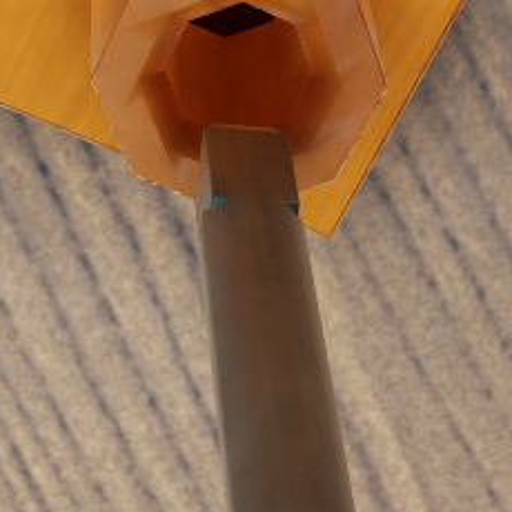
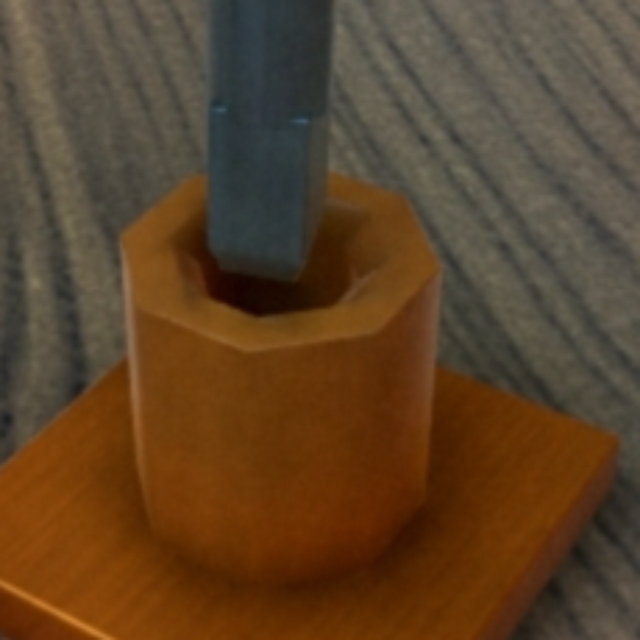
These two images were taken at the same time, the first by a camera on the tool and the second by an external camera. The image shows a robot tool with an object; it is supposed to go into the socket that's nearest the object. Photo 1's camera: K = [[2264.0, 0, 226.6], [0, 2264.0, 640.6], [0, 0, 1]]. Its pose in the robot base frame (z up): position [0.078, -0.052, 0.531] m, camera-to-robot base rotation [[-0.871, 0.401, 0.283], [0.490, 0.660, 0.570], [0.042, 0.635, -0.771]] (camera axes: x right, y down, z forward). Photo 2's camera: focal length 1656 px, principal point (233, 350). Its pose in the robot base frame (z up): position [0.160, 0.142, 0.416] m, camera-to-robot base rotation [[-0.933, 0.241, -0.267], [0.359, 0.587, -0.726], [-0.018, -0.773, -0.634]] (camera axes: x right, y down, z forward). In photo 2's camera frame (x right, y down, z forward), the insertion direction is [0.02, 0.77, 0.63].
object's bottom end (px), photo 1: (238, 154)
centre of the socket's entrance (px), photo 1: (239, 83)
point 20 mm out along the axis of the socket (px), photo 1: (250, 185)
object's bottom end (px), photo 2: (267, 257)
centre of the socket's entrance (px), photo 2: (278, 248)
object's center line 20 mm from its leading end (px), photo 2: (271, 40)
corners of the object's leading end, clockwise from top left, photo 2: (236, 226), (318, 239), (298, 289), (214, 275)
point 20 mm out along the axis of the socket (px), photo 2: (278, 40)
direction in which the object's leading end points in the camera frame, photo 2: [0.00, 0.77, 0.64]
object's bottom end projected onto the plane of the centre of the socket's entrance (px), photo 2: (267, 288)
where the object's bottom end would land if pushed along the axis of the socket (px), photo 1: (237, 138)

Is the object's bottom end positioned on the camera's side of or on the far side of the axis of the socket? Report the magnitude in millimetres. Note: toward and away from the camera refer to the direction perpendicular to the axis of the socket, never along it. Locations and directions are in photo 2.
camera's side, 5.6 mm

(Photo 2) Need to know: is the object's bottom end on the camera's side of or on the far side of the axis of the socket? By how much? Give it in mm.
camera's side, 5.6 mm

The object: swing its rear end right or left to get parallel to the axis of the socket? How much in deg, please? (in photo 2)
left, 1°

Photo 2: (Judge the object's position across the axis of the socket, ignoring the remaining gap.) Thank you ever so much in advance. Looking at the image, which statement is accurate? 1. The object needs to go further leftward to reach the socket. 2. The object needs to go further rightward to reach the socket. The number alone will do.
2
